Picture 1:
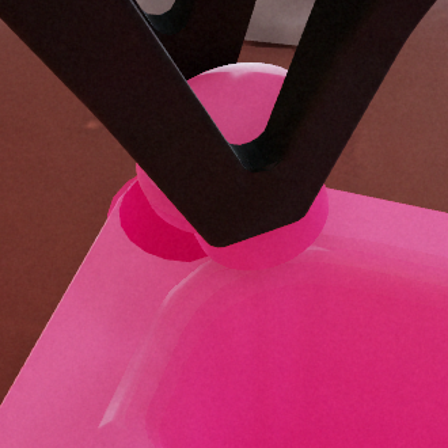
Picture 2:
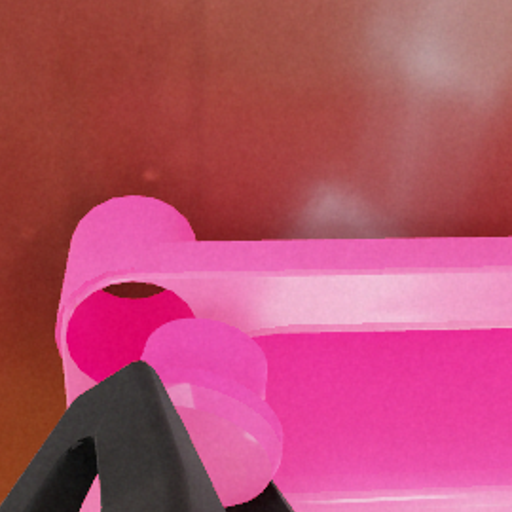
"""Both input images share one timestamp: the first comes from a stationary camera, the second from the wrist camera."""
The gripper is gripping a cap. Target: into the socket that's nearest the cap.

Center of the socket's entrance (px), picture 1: [191, 210]
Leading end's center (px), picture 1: [262, 214]
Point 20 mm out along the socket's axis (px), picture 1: [188, 114]
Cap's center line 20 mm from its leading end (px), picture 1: [225, 128]
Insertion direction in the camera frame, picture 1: [-0.05, 0.69, 0.73]
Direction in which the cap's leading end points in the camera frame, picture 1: [0.23, 0.57, 0.79]
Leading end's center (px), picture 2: [205, 362]
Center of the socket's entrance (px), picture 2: [132, 337]
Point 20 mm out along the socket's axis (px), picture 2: [132, 415]
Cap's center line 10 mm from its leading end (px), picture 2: [195, 407]
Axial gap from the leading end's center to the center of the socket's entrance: 4.7 mm
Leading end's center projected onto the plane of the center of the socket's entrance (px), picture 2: [203, 345]
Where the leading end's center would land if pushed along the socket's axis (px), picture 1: [261, 235]
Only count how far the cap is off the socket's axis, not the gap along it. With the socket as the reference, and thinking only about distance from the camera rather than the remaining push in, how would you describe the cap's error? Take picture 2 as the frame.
Further from the camera than the target
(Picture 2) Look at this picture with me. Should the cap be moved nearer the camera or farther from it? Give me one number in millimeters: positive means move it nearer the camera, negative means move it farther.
+2.9 mm
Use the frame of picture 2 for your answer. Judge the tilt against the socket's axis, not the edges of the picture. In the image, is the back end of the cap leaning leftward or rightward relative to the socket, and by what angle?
Leftward, 15°
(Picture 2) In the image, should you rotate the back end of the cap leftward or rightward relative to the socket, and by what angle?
Rightward, 15°
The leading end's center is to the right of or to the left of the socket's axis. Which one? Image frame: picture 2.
Right
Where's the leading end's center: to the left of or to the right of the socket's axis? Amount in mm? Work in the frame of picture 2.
Right, 12.6 mm
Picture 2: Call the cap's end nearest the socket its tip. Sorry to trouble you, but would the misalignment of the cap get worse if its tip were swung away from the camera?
No
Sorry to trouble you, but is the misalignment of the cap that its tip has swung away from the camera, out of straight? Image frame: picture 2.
No
